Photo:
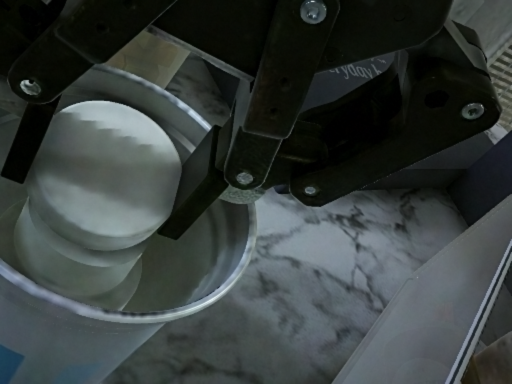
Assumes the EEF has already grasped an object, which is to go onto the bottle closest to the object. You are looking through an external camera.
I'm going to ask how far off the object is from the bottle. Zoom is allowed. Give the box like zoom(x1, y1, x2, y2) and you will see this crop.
zoom(0, 80, 220, 300)
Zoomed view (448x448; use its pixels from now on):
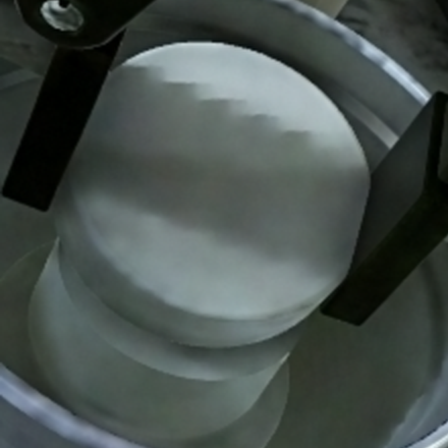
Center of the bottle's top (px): (191, 271)
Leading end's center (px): (207, 207)
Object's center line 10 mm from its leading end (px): (225, 182)
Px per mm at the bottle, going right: 6.5
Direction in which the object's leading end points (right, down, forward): [-0.48, 0.38, 0.79]
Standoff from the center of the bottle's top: 6.9 mm
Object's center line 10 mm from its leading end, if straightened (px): (229, 167)
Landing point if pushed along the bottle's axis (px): (192, 234)

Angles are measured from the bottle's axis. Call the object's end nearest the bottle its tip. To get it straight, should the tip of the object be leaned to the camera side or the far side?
Lean it 17° to the camera side.

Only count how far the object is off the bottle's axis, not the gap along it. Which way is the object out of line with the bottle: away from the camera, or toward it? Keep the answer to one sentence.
It is out of line away from the camera.

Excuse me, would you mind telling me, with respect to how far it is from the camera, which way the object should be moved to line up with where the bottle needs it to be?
Nearer the camera
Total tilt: 17°
